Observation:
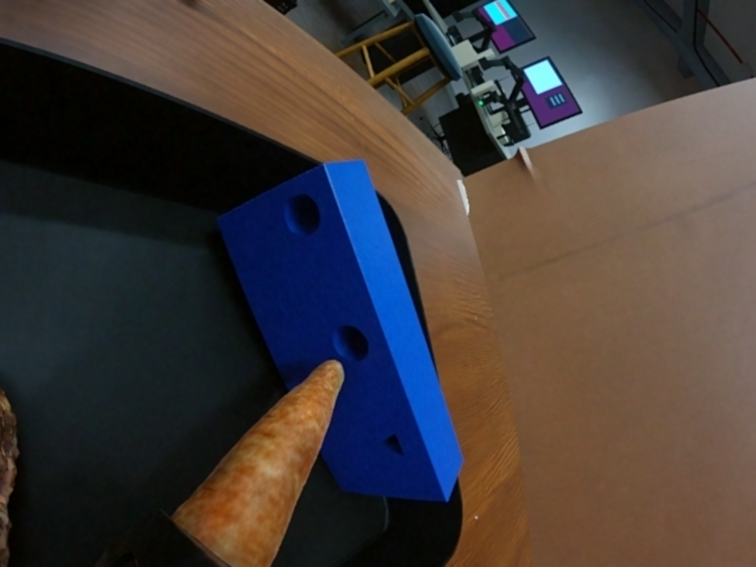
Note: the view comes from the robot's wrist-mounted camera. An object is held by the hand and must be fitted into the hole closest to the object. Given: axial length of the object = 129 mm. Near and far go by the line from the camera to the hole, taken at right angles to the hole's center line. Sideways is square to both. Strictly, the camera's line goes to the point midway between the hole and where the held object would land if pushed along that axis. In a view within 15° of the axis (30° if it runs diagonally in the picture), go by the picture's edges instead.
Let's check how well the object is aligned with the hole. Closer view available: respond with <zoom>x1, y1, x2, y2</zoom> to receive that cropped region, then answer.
<zoom>230, 280, 430, 480</zoom>
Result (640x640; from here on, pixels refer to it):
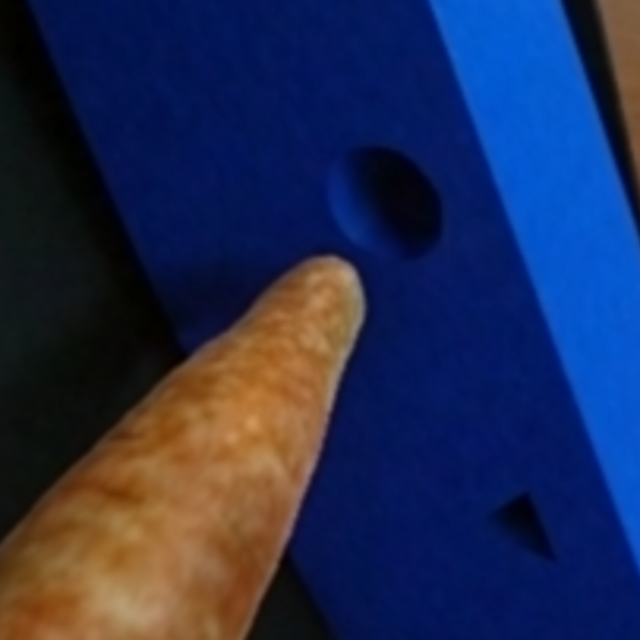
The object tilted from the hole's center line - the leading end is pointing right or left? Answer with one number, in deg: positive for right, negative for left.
-9
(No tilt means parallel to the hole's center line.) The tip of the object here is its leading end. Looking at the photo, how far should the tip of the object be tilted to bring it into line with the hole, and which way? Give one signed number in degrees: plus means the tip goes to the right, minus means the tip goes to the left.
9°
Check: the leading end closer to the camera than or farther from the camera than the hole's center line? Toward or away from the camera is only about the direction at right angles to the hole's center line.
Farther
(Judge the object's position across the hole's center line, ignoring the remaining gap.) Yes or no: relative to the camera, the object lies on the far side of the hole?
Yes
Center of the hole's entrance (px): [383, 204]
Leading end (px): [340, 269]
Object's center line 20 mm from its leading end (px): [258, 398]
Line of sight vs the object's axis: 45°
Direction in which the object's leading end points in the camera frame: [0.29, -0.43, 0.86]
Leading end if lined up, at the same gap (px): [362, 224]
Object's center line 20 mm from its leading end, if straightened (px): [230, 377]
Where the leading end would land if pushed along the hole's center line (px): [360, 248]
